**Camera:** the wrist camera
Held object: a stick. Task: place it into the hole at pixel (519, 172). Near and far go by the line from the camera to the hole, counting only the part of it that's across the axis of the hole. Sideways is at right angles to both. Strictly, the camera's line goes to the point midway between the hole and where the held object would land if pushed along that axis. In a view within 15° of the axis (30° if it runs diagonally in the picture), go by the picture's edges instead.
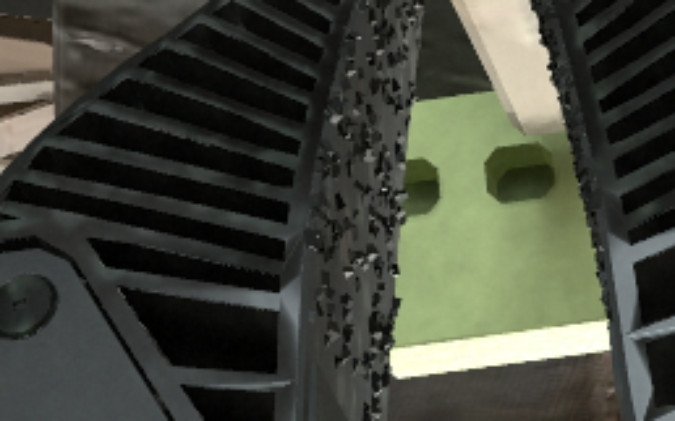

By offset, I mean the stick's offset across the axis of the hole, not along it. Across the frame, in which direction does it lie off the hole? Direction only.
right
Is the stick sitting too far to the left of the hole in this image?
No
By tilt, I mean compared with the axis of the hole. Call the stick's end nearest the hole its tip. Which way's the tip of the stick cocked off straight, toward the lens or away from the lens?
Away
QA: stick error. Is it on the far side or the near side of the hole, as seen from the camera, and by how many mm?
Far side, 4.3 mm
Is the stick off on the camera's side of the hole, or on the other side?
the other side
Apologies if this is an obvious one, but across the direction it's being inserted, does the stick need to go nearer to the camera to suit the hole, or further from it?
nearer
